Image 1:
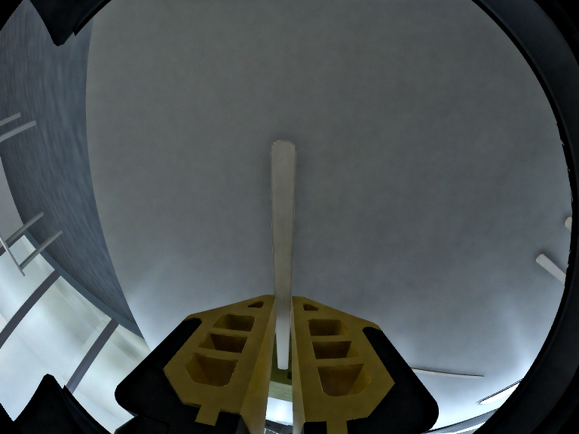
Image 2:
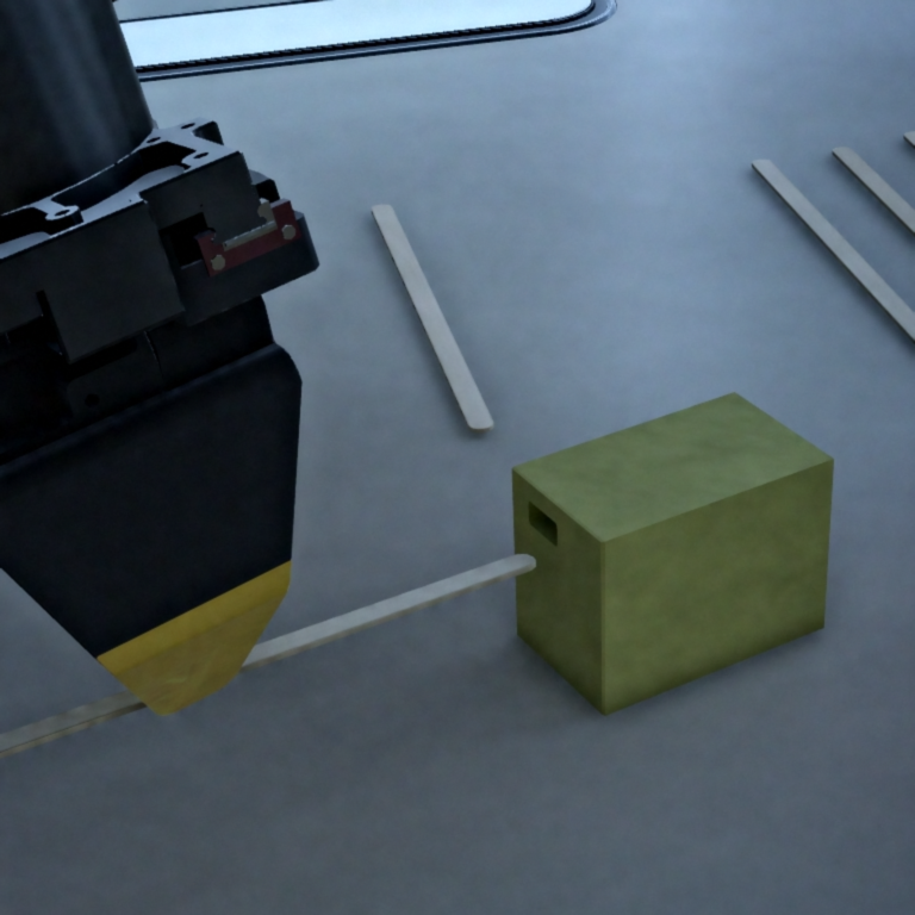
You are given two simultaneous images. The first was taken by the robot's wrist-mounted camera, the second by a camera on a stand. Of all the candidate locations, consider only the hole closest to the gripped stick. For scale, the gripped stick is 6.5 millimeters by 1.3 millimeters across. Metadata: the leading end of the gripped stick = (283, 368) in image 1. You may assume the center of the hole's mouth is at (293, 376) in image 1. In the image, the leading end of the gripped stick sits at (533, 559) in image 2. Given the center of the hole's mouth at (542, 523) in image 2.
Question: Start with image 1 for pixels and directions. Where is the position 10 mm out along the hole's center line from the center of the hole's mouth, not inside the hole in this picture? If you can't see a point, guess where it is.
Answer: (294, 371)

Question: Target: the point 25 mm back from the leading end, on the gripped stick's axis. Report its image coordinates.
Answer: (282, 354)

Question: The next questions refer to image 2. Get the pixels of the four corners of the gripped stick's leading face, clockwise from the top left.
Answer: (525, 551), (540, 560), (540, 566), (526, 557)

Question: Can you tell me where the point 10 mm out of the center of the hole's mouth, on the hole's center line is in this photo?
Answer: (499, 539)

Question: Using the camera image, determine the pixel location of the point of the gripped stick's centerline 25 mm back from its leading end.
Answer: (419, 598)

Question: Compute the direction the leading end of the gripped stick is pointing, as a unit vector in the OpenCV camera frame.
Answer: [0.87, -0.28, 0.41]

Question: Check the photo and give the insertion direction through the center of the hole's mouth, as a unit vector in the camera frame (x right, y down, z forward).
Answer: [0.87, -0.29, 0.41]

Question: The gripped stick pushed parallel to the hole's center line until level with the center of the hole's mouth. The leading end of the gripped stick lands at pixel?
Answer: (564, 547)

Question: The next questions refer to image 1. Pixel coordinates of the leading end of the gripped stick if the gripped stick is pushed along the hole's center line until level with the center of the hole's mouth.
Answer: (283, 372)

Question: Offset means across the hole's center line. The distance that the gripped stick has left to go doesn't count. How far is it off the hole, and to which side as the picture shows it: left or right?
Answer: 7.3 mm to the left

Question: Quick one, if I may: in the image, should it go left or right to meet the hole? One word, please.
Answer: right

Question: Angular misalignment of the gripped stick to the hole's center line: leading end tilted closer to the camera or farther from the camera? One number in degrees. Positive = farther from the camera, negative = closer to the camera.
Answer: 0

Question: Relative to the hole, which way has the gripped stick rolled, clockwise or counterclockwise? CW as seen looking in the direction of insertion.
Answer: Counterclockwise

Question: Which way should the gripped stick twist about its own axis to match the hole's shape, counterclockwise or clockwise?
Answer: Clockwise

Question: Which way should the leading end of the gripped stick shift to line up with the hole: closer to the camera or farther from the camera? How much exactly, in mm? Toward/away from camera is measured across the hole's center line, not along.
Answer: 2.9 mm closer

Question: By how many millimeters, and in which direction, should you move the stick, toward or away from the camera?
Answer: 2.9 mm toward the camera
